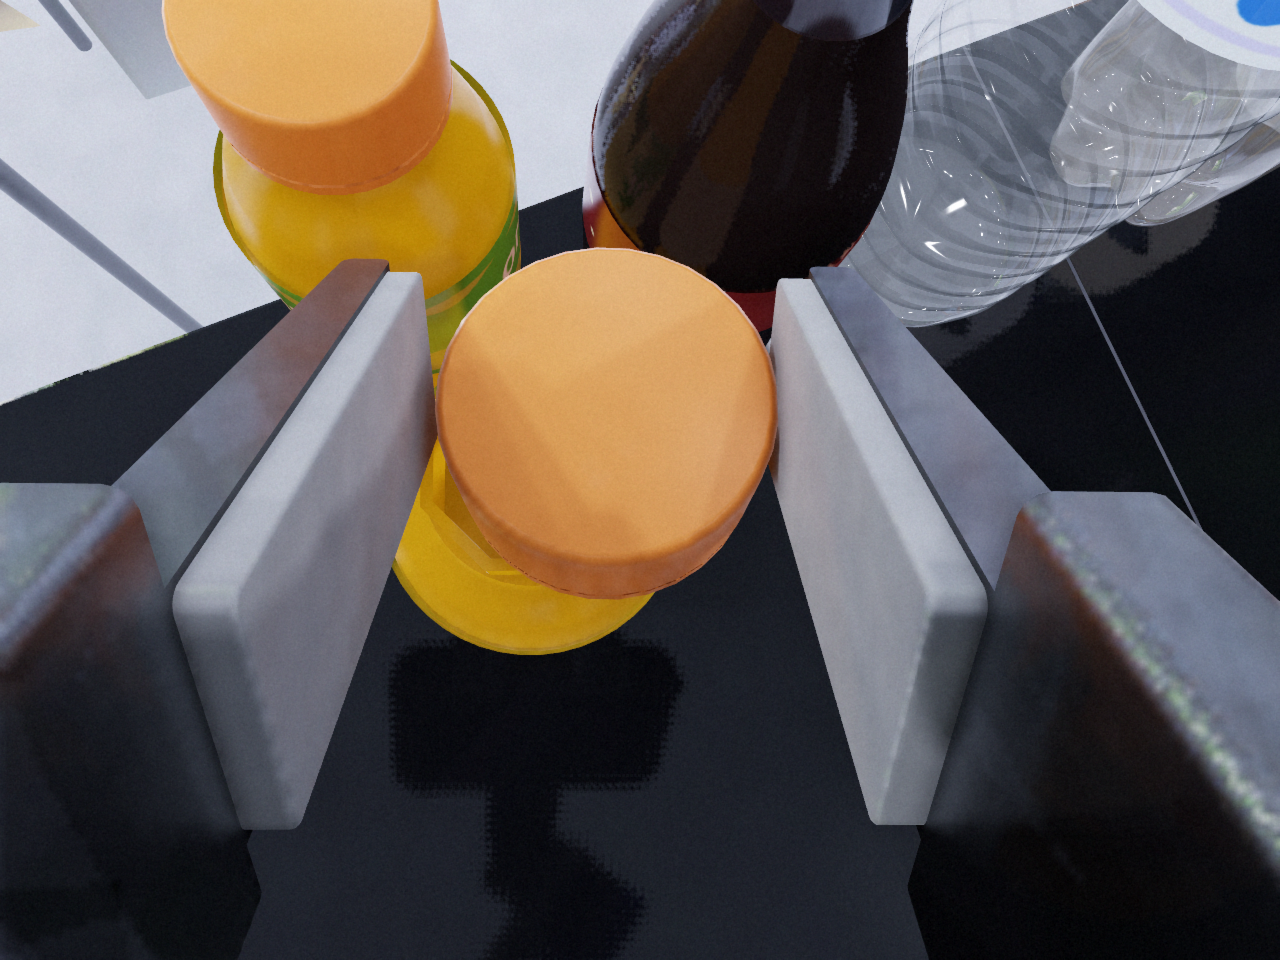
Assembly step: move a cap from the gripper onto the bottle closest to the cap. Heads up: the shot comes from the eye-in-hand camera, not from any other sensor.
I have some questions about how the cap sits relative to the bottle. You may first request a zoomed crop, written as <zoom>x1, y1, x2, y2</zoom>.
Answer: <zoom>280, 100, 900, 720</zoom>
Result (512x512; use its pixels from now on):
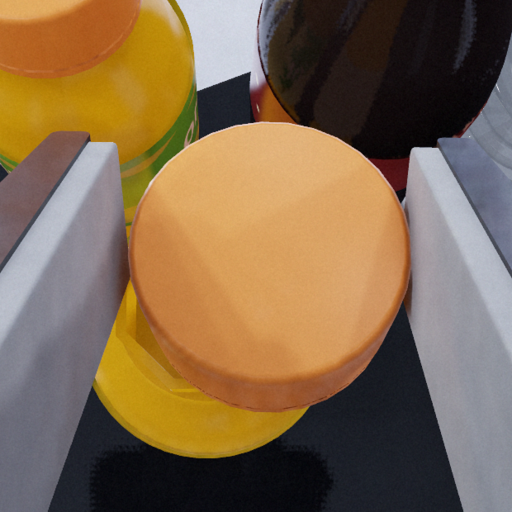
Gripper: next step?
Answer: Tilt the cap's back end 3.9 deg right and 8.9 deg toward the bottom of the picture, pivoting on its bottom. Move the cap 8.4 mm left. Then slide it straight on.
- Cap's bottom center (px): (270, 293)
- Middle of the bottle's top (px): (207, 298)
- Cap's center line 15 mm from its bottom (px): (271, 251)
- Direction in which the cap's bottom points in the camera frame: [-0.04, 0.29, 0.96]
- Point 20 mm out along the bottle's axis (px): (206, 270)
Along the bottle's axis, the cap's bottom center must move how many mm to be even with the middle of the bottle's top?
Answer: Hard to tell from nearly end-on: about 3 to 14 mm. A side view would help.
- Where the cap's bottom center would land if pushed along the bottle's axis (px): (267, 299)
